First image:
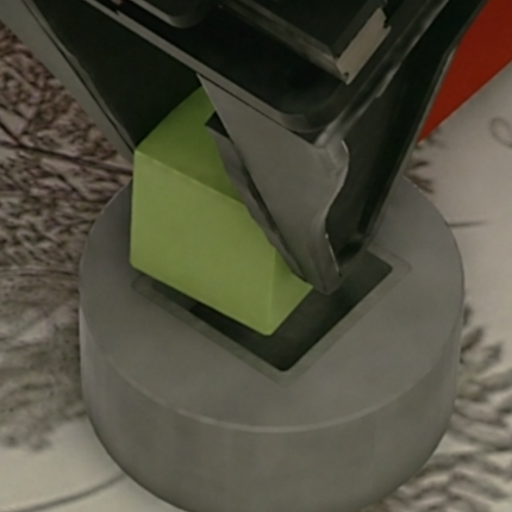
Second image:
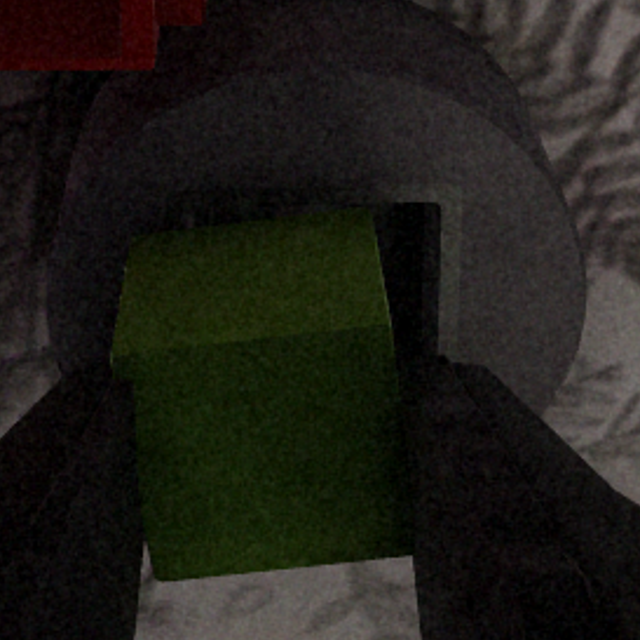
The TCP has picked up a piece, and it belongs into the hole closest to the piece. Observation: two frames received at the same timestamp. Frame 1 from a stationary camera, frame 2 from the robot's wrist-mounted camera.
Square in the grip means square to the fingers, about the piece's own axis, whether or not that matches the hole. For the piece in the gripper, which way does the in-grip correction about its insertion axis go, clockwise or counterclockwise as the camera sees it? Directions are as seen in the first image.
clockwise
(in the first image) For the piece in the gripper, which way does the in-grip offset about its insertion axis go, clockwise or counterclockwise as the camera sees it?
counterclockwise
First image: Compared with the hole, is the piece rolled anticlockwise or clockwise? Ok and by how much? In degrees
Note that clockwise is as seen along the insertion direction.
6.4° anticlockwise
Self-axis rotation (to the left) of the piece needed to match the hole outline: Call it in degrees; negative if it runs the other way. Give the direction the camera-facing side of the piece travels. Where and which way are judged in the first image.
+6.4
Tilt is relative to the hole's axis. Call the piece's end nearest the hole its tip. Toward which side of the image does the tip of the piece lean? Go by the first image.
Left
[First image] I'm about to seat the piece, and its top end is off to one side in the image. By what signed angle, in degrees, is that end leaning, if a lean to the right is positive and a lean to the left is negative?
2.1°
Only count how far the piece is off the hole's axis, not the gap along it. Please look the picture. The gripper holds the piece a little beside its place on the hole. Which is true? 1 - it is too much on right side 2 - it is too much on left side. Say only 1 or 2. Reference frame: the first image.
2
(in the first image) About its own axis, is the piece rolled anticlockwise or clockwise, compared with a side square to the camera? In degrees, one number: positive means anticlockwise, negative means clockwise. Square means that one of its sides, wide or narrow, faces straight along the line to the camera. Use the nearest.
-30.1
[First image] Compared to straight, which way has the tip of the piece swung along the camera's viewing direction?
Toward the camera
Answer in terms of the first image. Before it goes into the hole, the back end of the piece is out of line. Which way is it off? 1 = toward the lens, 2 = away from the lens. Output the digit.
2
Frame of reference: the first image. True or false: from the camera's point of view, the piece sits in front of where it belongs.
False
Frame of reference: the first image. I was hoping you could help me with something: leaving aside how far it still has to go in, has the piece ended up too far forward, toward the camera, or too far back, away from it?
back
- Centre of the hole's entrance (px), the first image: (271, 276)
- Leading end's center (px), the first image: (244, 252)
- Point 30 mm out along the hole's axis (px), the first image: (275, 142)
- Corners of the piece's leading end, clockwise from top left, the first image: (219, 168), (359, 238), (269, 340), (127, 266)
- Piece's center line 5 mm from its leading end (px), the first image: (245, 229)
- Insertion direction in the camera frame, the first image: [0.00, 0.62, 0.78]
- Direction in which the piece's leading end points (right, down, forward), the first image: [-0.04, 0.66, 0.75]
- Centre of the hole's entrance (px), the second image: (314, 314)
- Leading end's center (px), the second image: (265, 324)
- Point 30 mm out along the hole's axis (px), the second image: (330, 497)
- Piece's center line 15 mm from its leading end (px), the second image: (266, 400)
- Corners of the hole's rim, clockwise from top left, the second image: (185, 208), (441, 201), (436, 413), (196, 418)
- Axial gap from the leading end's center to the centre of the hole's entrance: 1.6 mm
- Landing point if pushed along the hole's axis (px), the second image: (264, 316)
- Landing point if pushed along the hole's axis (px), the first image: (243, 259)
